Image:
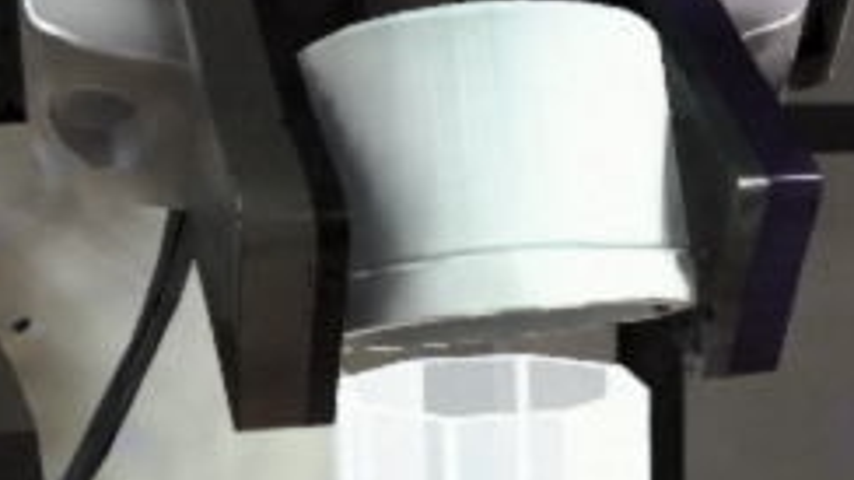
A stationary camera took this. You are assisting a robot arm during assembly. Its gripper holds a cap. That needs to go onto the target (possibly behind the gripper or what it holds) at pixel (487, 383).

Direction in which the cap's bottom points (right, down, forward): [0.12, 0.99, -0.07]
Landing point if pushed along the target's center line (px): [505, 389]
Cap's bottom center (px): [504, 330]
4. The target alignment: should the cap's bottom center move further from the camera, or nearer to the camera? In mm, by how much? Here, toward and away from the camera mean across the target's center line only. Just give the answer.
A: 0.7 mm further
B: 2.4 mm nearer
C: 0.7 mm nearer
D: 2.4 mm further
D
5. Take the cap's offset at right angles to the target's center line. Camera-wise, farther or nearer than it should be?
Nearer
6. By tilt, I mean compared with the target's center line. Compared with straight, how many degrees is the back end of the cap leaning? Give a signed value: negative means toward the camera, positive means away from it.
+15°
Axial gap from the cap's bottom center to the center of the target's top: 4.8 mm
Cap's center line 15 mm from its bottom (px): [483, 147]
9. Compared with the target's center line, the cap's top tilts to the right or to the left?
Left
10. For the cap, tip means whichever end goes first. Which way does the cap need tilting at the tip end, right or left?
Left
